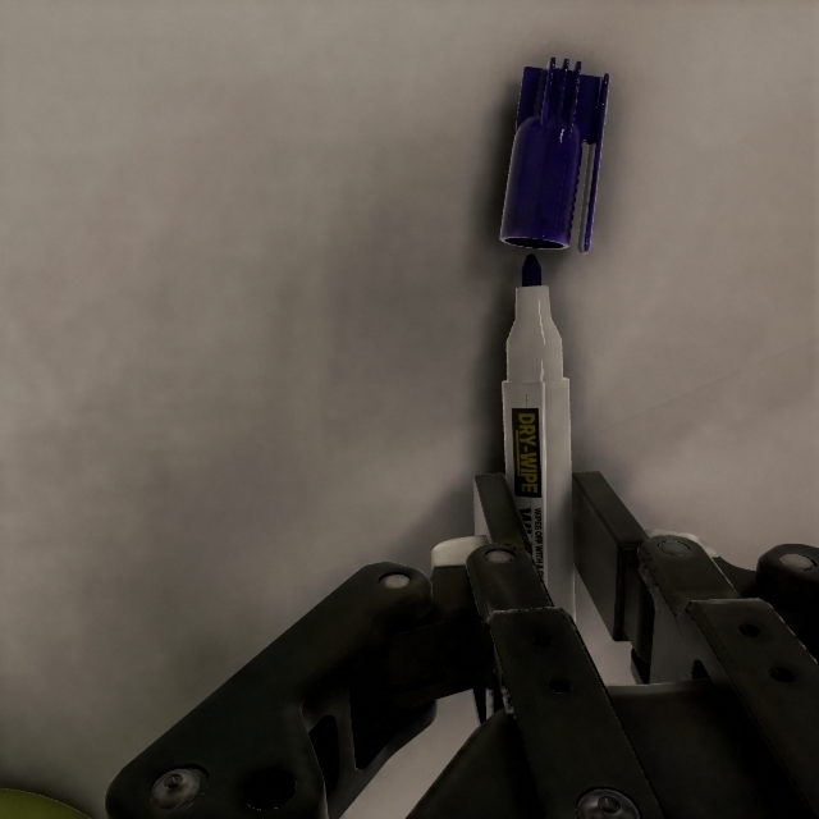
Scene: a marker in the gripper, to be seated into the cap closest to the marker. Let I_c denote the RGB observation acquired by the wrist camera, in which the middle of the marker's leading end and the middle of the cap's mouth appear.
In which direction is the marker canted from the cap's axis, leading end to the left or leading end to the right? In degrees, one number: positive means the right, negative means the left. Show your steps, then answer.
Leading end at (530, 253)
50 mm back along its center line: (538, 472)
If it were straight, that would be at (499, 471)
The difference has a component of 38.9 px to the right
At about 4.38 px/mm, that's 38.9 / 4.38 = 8.9 mm
Its tail end leans asin(8.9 / 50) = 10° that way, so its leading end points to the left
Answer: -10

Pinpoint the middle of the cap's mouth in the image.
(534, 243)

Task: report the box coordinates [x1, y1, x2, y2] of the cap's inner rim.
[504, 237, 563, 248]

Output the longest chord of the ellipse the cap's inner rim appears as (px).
60

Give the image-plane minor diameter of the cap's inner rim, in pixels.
10

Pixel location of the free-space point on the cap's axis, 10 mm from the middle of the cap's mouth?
(527, 287)

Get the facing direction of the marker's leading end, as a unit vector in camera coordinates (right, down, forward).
[-0.05, -0.99, -0.10]

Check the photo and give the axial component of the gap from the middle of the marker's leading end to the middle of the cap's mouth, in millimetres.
2.3

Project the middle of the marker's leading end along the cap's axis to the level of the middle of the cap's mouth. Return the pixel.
(532, 242)

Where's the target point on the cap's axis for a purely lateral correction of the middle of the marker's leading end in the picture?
(532, 253)

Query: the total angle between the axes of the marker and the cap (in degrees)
10
